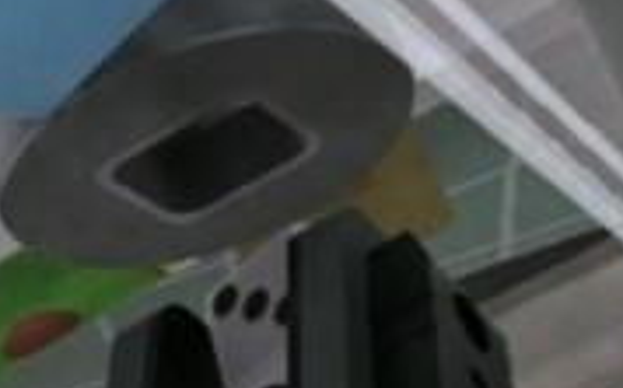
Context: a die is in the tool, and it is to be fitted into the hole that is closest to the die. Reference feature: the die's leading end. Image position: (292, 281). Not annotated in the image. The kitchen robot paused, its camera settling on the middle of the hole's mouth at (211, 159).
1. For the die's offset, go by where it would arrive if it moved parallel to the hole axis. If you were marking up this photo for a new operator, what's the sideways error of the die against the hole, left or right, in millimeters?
Right, 4 mm

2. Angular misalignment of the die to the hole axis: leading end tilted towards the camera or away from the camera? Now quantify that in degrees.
20° away

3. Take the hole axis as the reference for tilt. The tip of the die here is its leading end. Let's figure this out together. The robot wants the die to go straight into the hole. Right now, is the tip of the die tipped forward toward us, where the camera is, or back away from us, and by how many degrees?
Back away from us, 20 degrees.

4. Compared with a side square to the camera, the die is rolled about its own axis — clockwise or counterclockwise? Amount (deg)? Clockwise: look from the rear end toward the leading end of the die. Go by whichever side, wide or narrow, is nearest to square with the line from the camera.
33° counterclockwise
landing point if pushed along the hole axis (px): (243, 146)

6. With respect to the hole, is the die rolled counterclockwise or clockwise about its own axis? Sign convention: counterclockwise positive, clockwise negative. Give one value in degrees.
13

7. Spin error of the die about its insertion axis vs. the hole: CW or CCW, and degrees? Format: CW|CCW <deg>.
CCW 13
